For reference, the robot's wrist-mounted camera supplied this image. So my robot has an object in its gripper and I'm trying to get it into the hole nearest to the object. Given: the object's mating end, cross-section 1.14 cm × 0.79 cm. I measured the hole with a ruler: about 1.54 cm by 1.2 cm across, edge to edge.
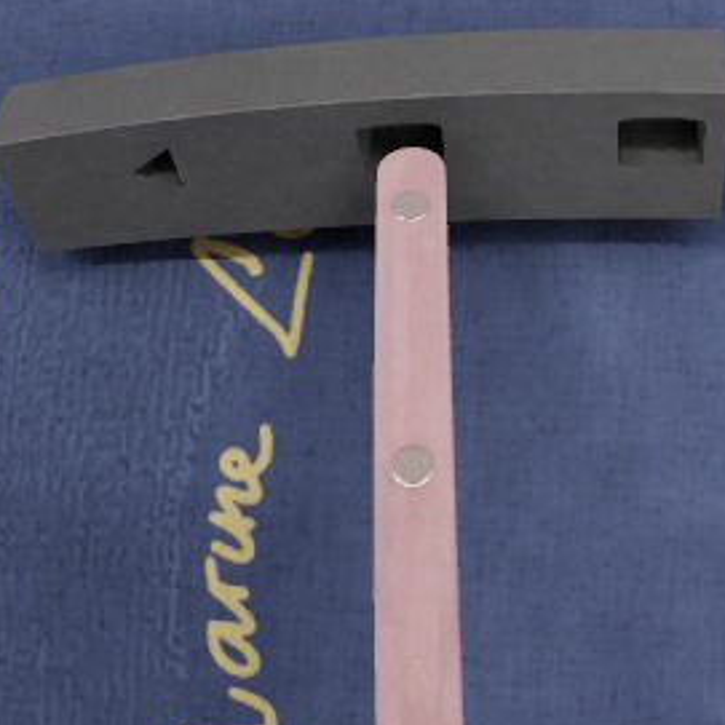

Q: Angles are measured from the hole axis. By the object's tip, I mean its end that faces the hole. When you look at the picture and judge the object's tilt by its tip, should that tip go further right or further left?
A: The tip should go further right.

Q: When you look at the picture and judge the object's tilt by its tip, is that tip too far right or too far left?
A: The tip is too far left.

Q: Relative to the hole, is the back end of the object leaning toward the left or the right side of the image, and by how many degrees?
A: Toward the right side, 5.6 degrees

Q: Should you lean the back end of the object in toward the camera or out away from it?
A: toward

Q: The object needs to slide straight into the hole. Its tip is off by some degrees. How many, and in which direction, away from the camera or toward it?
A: 7.0 degrees, toward the camera.

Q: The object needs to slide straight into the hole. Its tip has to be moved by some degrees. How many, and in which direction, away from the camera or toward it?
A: 7.0 degrees, away from the camera.

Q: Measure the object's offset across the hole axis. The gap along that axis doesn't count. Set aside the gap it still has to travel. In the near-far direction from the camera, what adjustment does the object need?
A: Move it farther from the camera.

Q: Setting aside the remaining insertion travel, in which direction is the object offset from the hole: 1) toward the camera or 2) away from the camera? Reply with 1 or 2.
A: 1

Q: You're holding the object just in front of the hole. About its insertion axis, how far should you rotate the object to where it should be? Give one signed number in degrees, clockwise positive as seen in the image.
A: -5.6°

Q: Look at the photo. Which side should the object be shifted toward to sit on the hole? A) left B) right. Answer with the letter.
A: A

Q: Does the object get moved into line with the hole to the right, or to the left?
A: left
